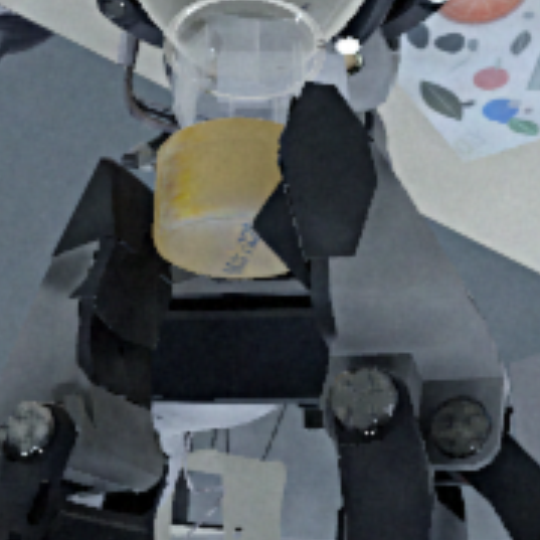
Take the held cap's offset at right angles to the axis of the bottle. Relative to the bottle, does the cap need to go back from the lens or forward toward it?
Forward toward the lens, 4.3 mm.
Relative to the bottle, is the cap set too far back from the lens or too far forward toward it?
Too far back from the lens, 4.3 mm.
